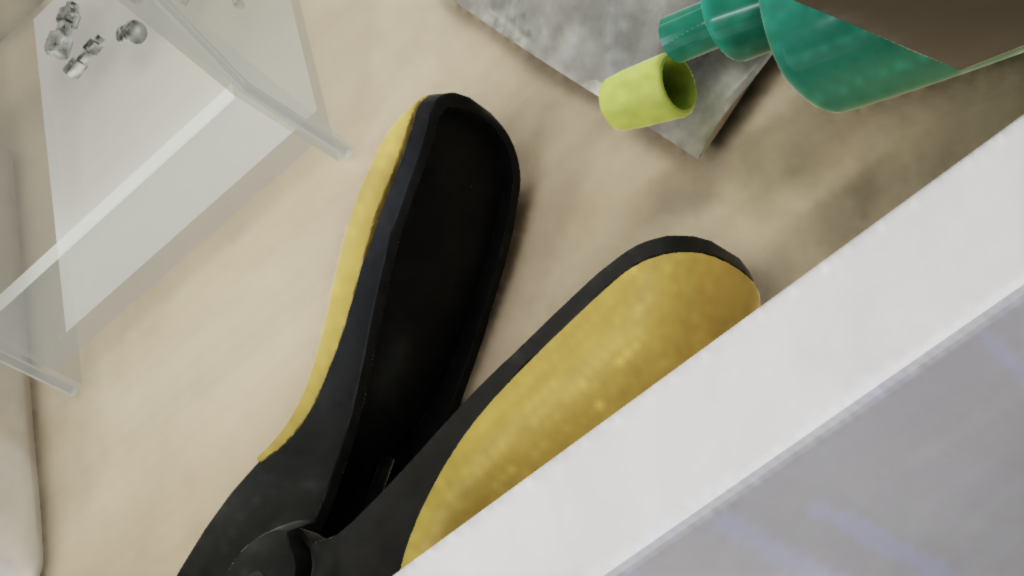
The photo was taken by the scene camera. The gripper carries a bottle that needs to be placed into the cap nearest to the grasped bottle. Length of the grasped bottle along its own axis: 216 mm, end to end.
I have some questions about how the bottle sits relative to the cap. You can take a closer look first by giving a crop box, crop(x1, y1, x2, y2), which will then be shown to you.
crop(610, 0, 810, 200)
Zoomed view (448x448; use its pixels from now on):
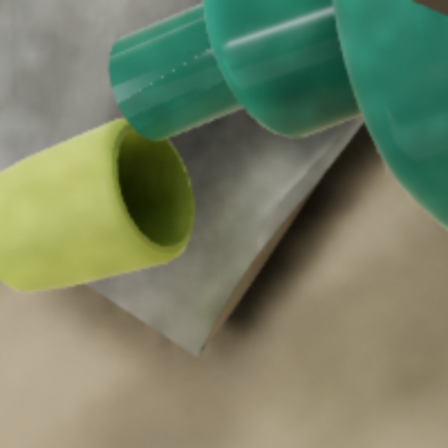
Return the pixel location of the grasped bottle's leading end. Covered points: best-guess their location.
[142, 88]
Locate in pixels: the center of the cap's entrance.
[154, 187]
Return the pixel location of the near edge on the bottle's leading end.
[114, 97]
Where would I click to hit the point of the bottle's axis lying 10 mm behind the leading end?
[246, 46]
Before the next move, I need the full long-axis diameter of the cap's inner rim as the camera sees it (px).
124
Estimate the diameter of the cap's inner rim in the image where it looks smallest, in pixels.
67
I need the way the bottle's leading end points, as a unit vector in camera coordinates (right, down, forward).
[-0.75, 0.26, 0.61]
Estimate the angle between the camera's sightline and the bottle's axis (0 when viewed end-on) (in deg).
59.0
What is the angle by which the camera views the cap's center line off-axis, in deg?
57.0
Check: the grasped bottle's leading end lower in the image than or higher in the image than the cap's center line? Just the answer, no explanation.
higher
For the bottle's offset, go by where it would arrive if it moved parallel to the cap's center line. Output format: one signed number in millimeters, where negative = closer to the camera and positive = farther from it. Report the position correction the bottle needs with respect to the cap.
0.9
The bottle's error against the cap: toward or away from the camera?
Toward
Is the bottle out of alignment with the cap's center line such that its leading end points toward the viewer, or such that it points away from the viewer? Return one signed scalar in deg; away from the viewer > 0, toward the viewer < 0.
-1.7
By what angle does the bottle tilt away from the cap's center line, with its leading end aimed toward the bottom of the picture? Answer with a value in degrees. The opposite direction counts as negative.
3.1
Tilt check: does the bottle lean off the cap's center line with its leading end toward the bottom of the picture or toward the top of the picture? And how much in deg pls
3.1° down
